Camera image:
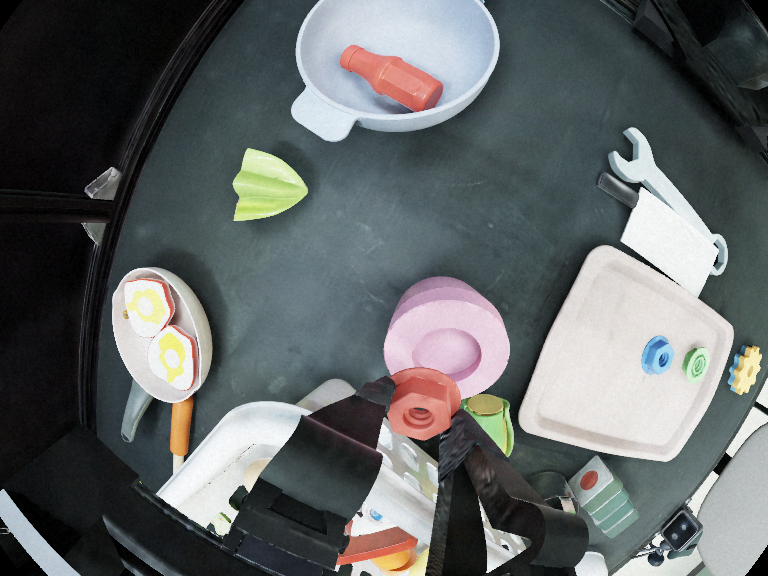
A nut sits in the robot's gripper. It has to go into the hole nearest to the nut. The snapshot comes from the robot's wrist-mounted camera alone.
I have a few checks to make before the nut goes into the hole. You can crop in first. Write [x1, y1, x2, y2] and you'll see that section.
[300, 240, 530, 470]
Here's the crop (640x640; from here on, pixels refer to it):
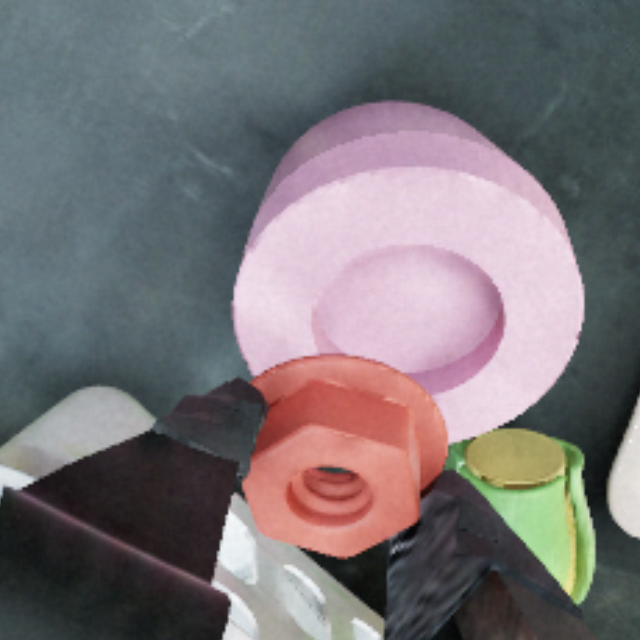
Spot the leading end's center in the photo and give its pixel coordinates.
[335, 440]
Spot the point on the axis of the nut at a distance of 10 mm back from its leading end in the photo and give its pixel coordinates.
[330, 485]
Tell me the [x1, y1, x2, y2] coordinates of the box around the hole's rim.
[311, 244, 505, 397]
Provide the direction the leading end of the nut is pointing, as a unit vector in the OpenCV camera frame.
[0.16, -0.37, 0.92]
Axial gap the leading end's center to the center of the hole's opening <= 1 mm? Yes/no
no
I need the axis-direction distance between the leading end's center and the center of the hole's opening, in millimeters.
30 mm
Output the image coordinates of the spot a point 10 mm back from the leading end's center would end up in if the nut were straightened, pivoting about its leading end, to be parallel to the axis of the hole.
[330, 488]
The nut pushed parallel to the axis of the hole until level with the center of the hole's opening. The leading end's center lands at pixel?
[346, 322]
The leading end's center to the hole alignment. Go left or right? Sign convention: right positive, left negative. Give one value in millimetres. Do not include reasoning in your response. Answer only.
11
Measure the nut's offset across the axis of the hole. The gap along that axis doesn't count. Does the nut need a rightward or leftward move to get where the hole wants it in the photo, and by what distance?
Rightward, 11 mm
